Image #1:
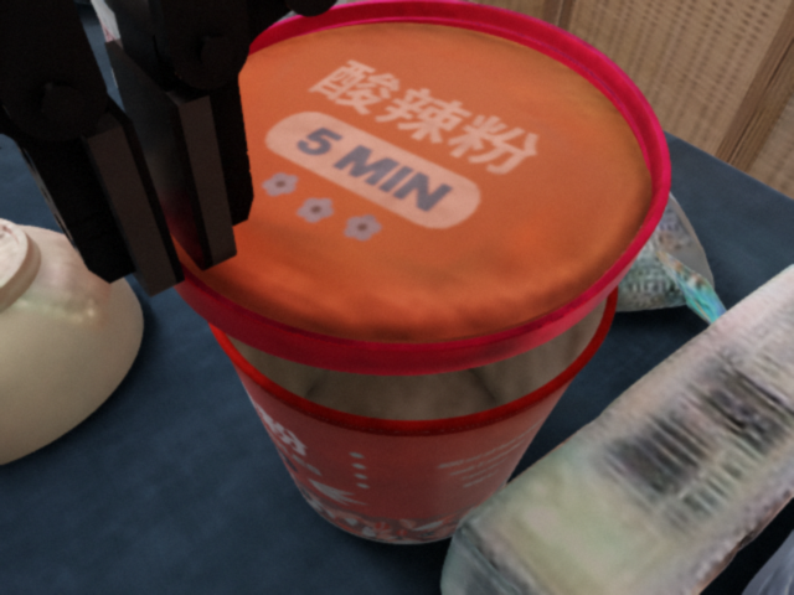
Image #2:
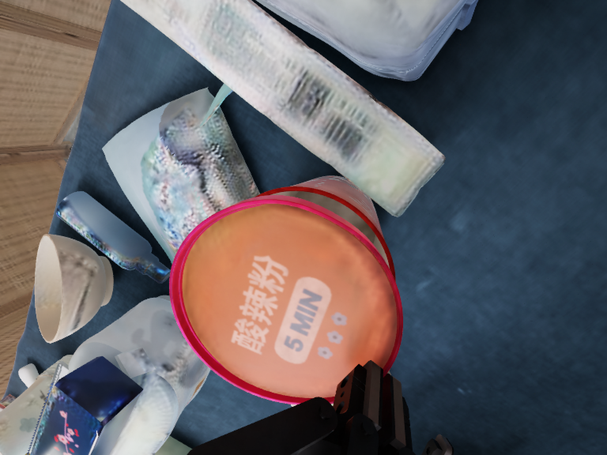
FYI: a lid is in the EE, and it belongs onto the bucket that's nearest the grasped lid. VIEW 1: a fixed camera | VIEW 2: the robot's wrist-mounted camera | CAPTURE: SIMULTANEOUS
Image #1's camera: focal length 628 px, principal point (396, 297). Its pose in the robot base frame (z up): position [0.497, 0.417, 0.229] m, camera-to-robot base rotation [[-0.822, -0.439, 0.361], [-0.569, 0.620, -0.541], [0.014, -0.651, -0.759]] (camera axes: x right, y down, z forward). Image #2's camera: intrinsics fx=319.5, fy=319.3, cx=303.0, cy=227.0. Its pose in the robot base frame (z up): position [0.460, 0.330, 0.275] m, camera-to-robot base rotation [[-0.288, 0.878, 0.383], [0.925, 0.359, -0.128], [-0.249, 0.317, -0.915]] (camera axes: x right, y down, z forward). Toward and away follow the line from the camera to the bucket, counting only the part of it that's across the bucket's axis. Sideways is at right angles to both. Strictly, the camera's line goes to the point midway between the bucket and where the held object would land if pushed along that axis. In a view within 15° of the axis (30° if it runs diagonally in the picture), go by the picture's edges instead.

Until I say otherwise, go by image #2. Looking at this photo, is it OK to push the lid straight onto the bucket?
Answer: No. Shift the lid 0.9 mm right and 4.8 mm toward the camera. Then guide it straight on.
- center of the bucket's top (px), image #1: (409, 248)
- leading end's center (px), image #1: (399, 174)
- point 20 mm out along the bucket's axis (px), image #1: (411, 191)
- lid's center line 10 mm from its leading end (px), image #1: (401, 140)
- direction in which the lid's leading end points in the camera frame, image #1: [-0.03, 0.63, 0.77]
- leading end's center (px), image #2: (286, 302)
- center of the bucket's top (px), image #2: (301, 278)
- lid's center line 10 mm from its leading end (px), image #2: (280, 312)
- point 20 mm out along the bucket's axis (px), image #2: (292, 294)
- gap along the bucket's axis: 22.2 mm
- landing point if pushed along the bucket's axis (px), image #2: (297, 283)
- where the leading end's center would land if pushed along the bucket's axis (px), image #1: (398, 238)

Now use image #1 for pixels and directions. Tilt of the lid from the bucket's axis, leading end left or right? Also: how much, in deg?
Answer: 1 degree left
